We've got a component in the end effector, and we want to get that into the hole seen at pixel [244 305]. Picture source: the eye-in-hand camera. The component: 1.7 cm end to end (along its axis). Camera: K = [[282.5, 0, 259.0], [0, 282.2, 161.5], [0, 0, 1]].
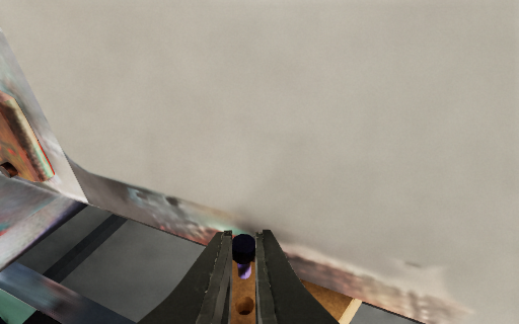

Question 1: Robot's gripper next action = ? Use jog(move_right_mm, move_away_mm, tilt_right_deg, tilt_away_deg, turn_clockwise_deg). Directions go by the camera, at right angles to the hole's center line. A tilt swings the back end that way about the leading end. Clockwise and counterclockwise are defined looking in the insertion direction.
jog(-0.2, -8.2, 0, -1, 0)
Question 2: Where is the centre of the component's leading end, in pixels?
(244, 273)
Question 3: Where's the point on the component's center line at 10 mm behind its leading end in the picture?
(243, 256)
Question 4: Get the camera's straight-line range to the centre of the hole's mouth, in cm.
11.4 cm
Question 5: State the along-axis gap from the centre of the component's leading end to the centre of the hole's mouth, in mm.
7
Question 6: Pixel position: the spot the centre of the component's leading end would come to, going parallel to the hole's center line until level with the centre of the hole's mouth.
(244, 284)
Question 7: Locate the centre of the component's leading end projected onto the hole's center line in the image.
(244, 295)
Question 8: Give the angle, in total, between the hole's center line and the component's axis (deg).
1
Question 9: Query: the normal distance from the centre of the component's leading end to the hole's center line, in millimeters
8
